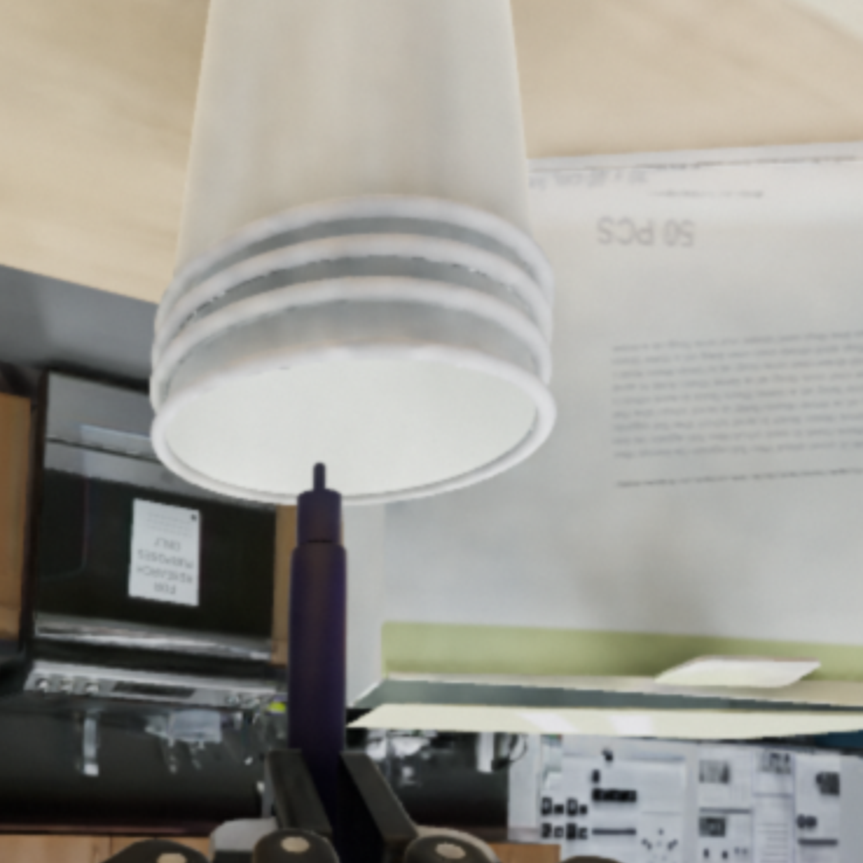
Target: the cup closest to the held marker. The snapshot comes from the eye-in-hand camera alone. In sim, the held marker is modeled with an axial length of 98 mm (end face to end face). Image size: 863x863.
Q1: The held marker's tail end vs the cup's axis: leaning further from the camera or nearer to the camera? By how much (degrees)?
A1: Nearer, 3°
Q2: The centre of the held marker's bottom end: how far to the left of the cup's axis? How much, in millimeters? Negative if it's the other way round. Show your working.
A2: Leading end at (319, 462), cup at (342, 446)
Gap along the axis ≈ 3.3 mm
Pushed straight in, it lands at (320, 446)
Its miss has a component of 22.2 px to the left
Scale that way ≈ 4.96 px/mm
Offset = 22.2 / 4.96 = 4.5 mm
So: 4.5
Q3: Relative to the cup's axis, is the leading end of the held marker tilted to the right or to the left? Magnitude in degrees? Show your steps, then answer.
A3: Leading end at (319, 462)
50 mm back along its center line: (316, 701)
If it were straight, that would be at (314, 703)
The difference has a component of 2.3 px to the right
At about 5.05 px/mm, that's 2.3 / 5.05 = 0.5 mm
Its tail end leans asin(0.5 / 50) = 1° that way, so its leading end points to the left
So: Left, 1°
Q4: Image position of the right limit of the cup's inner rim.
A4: (534, 436)
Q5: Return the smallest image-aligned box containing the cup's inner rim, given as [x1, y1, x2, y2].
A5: [164, 356, 536, 503]
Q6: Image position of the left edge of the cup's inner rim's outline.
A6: (166, 454)
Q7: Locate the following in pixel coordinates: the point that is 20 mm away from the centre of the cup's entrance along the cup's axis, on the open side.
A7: (340, 541)
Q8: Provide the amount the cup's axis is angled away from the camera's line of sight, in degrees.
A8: 68°
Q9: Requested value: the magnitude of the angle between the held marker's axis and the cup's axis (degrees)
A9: 3°
